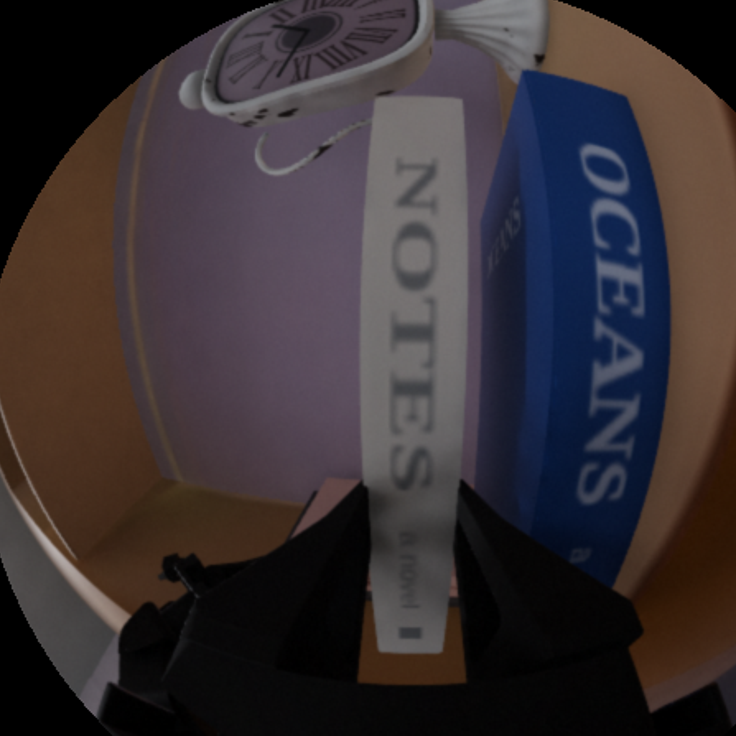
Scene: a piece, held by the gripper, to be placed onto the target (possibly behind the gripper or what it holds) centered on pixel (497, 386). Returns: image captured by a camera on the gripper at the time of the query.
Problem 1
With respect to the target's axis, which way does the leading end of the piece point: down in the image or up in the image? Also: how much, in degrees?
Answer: 0°
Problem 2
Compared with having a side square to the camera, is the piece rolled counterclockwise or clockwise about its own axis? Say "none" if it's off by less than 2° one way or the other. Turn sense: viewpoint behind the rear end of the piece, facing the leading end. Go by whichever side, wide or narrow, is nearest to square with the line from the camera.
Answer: Clockwise
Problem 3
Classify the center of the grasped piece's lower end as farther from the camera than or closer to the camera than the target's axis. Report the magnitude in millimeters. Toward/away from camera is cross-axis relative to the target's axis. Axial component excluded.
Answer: Unclear from this view: somewhere between 5.0 mm farther and 26.0 mm farther. I'd look again from closer, or from another side.
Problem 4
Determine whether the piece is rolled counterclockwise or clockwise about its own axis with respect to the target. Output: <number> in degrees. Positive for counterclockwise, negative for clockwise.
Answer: 0
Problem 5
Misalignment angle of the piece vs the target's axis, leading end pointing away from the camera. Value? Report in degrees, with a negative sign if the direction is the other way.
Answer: 5
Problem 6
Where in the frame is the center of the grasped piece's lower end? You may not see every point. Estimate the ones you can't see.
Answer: (441, 385)
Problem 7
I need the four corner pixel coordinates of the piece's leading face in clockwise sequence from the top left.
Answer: (462, 98), (442, 652), (429, 499), (435, 239)
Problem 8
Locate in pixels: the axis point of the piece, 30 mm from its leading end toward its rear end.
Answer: (388, 384)
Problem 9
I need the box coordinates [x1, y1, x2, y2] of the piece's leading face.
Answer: [429, 98, 462, 652]
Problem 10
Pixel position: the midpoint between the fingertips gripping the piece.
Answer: (412, 492)
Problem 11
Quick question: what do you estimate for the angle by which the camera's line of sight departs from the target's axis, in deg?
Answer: 80°
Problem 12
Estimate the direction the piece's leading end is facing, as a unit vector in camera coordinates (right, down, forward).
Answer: [1.00, 0.02, 0.01]
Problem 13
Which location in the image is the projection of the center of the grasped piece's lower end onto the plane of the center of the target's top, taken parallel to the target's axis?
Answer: (493, 387)
